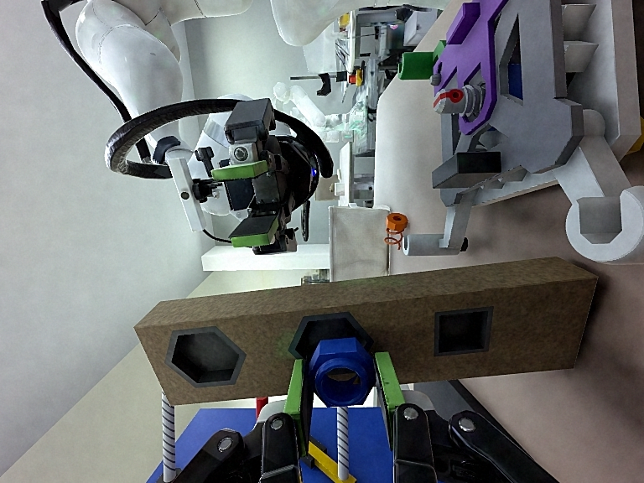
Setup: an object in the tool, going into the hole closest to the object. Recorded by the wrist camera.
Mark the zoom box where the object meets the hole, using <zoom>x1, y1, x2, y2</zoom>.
<zoom>240, 250, 400, 410</zoom>
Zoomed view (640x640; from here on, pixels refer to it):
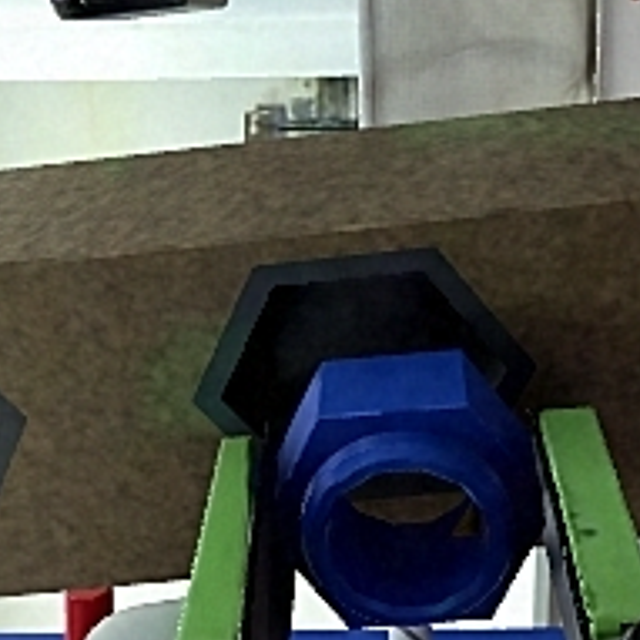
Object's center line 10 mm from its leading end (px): [406, 509]
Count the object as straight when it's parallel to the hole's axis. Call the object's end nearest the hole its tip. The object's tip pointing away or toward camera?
away
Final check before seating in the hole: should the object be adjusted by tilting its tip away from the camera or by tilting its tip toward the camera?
It should be adjusted by tilting its tip 7° toward the camera.
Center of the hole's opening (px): [363, 383]
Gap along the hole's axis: 12.0 mm
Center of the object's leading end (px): [404, 457]
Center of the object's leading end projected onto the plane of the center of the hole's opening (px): [399, 396]
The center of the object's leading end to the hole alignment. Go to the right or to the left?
Left
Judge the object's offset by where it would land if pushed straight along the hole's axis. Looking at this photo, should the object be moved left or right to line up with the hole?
It should be moved left.
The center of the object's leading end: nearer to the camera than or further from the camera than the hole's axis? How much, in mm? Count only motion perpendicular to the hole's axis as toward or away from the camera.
2.8 mm further
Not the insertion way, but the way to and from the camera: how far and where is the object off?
2.8 mm too far from the camera
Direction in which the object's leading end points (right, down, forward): [0.04, -0.24, 0.97]
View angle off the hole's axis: 42°
